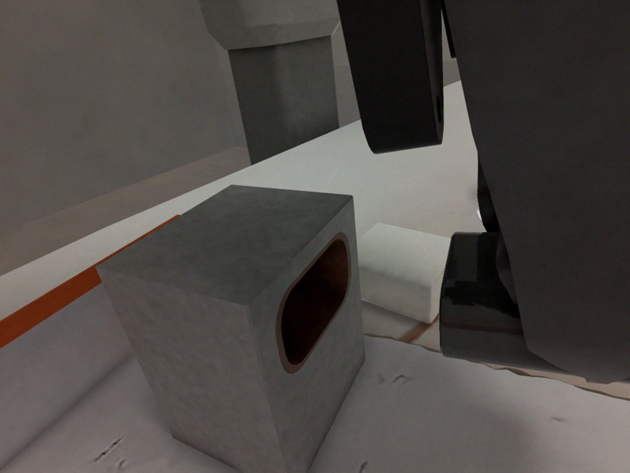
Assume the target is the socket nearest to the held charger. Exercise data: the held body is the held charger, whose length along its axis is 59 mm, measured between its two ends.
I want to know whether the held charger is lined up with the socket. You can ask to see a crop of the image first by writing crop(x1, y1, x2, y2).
crop(220, 120, 550, 450)
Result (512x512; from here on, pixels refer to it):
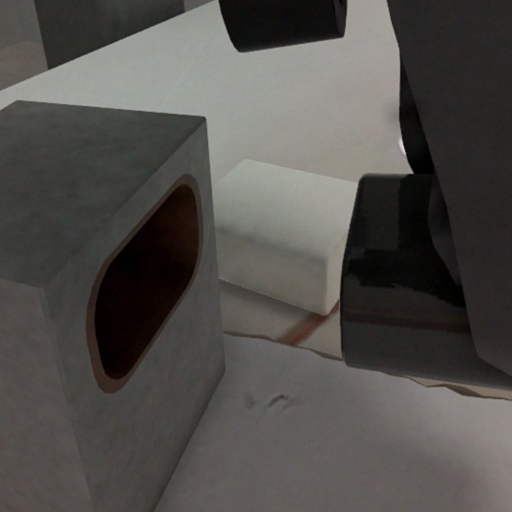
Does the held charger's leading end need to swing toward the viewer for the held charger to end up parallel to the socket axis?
No
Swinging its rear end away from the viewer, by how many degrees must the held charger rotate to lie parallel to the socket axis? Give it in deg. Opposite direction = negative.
-2
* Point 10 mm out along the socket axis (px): (206, 286)
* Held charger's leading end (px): (352, 261)
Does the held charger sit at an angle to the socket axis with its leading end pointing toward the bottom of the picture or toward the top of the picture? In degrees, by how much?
Down, 6°
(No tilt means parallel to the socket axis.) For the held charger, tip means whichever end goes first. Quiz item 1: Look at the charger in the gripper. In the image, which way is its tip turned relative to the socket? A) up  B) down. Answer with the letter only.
B
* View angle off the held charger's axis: 85°
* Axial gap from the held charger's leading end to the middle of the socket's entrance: 32 mm
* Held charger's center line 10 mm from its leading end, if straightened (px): (418, 273)
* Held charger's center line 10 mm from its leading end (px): (419, 267)
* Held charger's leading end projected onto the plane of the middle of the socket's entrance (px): (173, 229)
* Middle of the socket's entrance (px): (154, 275)
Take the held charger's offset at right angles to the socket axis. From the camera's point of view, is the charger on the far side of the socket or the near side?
The far side
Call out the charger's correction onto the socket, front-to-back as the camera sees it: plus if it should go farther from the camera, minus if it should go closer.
-4 mm
